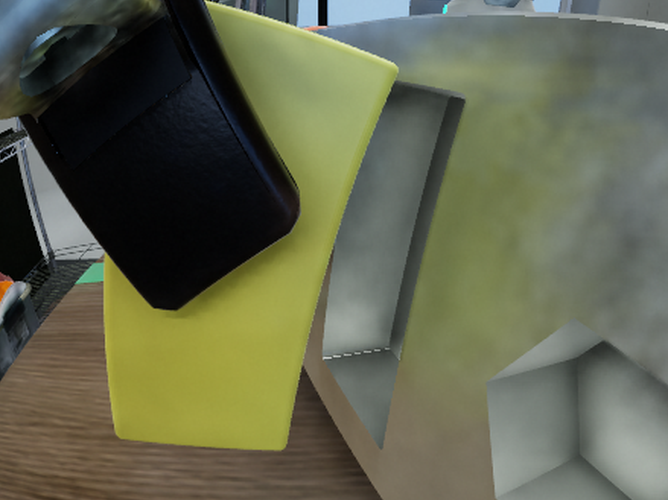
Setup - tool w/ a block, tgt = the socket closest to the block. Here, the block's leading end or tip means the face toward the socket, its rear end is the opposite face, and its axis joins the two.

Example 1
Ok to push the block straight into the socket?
No. Swing the block's rear end 11° down in the image and 6° towards the camera, pivoting on its leading end. Shift the block 2.4 mm down in the image. Then guide it straight in.

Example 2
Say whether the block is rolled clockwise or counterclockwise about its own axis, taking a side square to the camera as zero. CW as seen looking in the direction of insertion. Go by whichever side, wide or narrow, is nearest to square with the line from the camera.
clockwise
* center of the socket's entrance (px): [367, 262]
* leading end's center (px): [308, 249]
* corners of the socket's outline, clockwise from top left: [371, 76], [467, 94], [382, 452], [321, 357]

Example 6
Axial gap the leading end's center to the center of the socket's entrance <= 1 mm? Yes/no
no
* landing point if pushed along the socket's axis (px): [366, 248]
